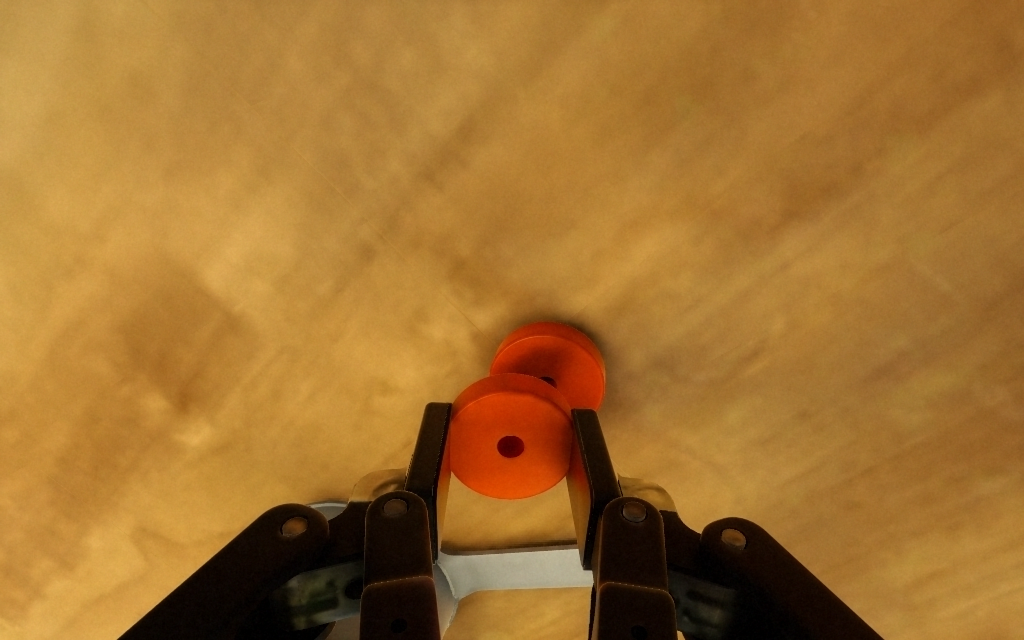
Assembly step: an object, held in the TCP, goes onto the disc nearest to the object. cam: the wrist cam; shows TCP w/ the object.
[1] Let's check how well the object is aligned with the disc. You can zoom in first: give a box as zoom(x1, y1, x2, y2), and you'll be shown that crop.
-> zoom(420, 230, 670, 480)
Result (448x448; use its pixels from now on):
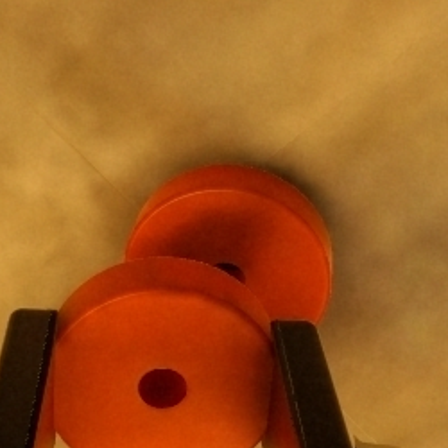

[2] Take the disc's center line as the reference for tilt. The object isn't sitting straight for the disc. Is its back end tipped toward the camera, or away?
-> Toward

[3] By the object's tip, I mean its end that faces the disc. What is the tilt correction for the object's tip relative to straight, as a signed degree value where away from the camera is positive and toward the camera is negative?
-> -2°

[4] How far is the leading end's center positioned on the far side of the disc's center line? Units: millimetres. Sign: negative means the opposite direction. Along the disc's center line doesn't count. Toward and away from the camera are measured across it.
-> 4.0

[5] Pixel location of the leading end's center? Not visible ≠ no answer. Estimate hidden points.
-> [162, 352]

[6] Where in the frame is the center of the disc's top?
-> [225, 281]

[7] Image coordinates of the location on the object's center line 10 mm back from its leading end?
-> [162, 391]

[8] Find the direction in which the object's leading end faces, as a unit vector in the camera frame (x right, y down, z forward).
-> [-0.01, -0.42, 0.91]

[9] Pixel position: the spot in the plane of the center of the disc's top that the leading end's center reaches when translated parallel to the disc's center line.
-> [179, 290]

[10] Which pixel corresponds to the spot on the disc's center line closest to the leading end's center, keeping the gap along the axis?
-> [212, 343]
